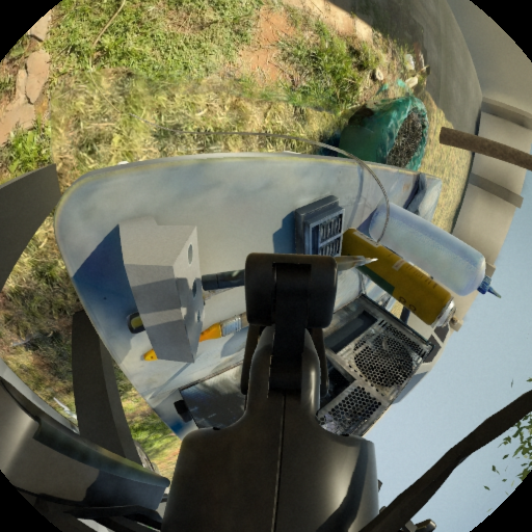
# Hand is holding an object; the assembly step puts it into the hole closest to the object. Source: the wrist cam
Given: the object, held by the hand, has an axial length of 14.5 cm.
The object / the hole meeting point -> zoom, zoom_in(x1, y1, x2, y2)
zoom_in(180, 220, 290, 330)
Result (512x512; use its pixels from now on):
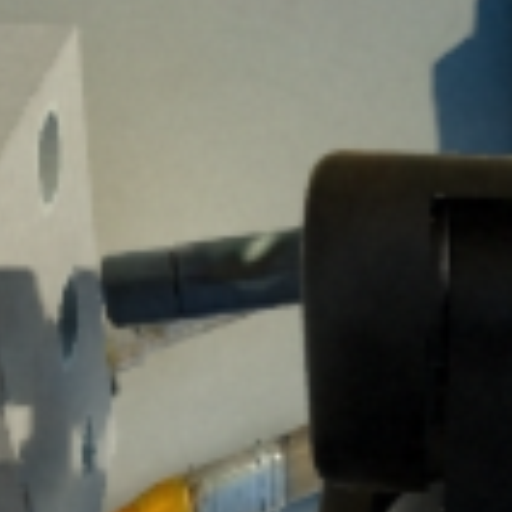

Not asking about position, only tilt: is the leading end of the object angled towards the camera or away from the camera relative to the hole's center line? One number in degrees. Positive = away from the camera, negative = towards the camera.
-5

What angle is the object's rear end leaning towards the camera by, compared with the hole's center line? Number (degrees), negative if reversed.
-5

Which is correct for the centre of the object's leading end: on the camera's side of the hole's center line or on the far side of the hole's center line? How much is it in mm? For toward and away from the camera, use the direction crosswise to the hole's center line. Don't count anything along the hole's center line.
Hard to tell from this view: probably between 10 mm to the camera's side and 4 mm to the far side. I'd look again from closer, or from another side.

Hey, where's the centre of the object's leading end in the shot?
[103, 292]

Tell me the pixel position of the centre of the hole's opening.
[68, 318]

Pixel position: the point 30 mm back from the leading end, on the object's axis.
[294, 266]

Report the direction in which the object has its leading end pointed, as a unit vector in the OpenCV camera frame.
[-0.98, 0.13, -0.17]

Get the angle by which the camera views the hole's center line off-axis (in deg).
77°

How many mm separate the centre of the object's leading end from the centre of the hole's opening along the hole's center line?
6 mm

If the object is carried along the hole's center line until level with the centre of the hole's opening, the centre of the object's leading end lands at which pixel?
[66, 290]

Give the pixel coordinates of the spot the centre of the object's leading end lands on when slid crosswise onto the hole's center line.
[105, 320]

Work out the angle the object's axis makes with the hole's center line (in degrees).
11°
